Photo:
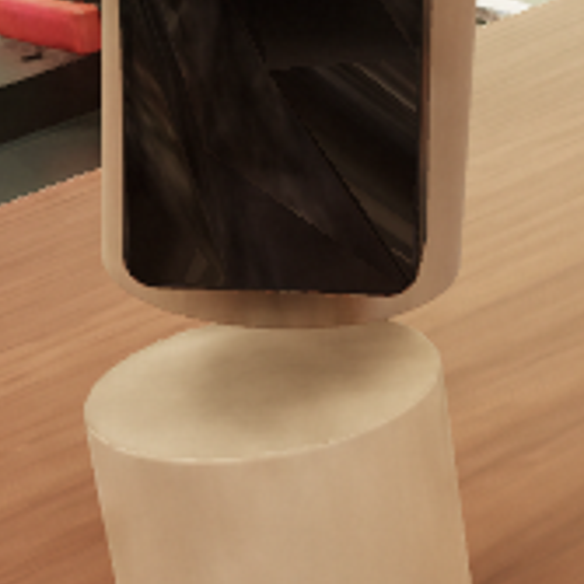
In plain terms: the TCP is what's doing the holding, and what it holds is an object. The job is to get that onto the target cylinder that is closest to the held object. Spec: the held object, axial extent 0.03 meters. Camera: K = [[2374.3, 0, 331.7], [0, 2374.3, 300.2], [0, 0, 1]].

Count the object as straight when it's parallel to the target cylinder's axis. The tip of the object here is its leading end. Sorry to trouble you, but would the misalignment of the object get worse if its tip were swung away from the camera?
Yes
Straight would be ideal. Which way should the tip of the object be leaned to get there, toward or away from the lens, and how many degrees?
Toward the lens, 2°
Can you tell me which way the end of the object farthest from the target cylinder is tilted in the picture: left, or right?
Right
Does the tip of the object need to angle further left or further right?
Further right
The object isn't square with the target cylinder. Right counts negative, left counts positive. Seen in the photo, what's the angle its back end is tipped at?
-9°
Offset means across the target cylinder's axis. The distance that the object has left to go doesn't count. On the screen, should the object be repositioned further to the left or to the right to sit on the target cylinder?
It should be repositioned further to the left.
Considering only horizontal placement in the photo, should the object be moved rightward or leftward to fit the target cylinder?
It should be moved leftward.
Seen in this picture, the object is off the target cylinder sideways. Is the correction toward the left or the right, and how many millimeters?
Toward the left, 3 mm
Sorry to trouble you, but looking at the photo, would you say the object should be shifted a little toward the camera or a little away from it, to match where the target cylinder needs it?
toward
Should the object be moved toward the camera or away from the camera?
toward the camera
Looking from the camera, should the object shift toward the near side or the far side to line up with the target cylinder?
Near side
